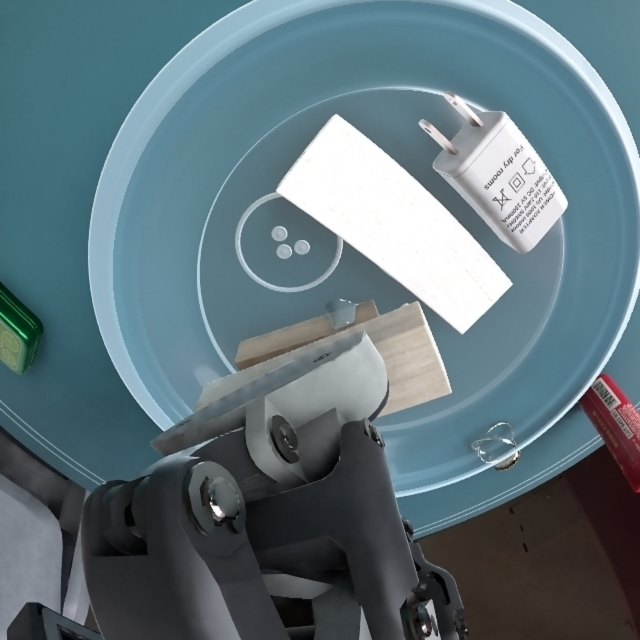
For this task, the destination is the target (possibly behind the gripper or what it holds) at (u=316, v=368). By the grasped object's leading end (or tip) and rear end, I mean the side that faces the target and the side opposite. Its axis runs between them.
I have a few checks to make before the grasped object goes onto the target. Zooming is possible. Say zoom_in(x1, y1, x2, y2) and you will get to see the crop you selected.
zoom_in(180, 160, 560, 540)
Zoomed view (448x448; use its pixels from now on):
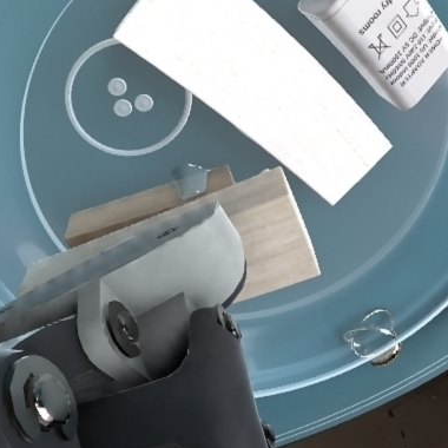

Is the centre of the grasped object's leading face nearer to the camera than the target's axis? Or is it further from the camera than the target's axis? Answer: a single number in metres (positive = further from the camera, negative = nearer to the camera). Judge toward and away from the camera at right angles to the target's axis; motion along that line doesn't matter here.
-0.0029

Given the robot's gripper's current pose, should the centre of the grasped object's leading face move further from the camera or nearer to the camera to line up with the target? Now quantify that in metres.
Further, 0.0029 m

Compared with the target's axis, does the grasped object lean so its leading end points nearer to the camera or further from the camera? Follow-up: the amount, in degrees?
Further, 1 degree

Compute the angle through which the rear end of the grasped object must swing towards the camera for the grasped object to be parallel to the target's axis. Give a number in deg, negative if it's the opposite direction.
-1

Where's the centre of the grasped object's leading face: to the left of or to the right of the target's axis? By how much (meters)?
0.0000 m

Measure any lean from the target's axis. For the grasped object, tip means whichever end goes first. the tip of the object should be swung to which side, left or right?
left

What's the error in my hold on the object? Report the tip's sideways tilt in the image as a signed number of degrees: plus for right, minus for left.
8°

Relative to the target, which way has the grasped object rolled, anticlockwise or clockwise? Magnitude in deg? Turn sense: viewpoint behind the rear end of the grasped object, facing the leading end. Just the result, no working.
Anticlockwise, 10 degrees

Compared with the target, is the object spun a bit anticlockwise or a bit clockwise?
anticlockwise

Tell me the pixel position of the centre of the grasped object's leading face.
(161, 256)

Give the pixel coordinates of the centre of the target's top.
(160, 246)

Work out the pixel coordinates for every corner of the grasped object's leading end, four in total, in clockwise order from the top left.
(31, 262), (280, 164), (311, 242), (79, 315)

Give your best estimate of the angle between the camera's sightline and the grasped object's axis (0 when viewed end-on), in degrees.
42 degrees

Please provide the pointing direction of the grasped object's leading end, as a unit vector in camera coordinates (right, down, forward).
[0.11, -0.52, 0.85]

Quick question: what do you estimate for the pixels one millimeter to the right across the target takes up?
2.9

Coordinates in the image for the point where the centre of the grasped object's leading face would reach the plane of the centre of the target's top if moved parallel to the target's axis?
(160, 239)
